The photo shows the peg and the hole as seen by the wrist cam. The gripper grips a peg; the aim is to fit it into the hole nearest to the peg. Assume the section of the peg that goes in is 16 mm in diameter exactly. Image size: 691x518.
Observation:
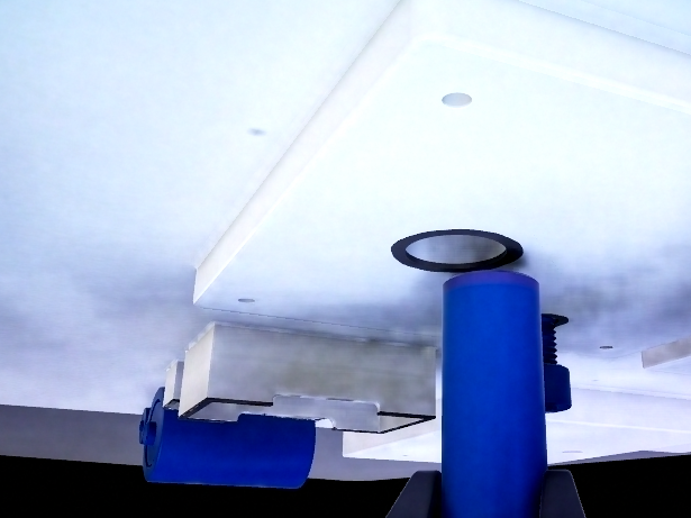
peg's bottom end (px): (490, 283)
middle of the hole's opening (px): (455, 252)
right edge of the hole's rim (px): (506, 251)
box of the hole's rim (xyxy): [405, 234, 506, 268]
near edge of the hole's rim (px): (454, 234)
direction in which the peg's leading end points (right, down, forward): [0.01, -0.92, 0.40]

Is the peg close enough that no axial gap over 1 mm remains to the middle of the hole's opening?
no
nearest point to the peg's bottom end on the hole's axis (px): (455, 284)
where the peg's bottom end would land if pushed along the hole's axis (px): (489, 252)
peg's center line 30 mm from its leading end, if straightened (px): (496, 475)

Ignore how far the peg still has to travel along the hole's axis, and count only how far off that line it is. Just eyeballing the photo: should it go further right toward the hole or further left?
It should go further left.

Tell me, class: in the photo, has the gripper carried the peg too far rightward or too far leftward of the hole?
It has carried it too far rightward.
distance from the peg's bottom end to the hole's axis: 6 mm
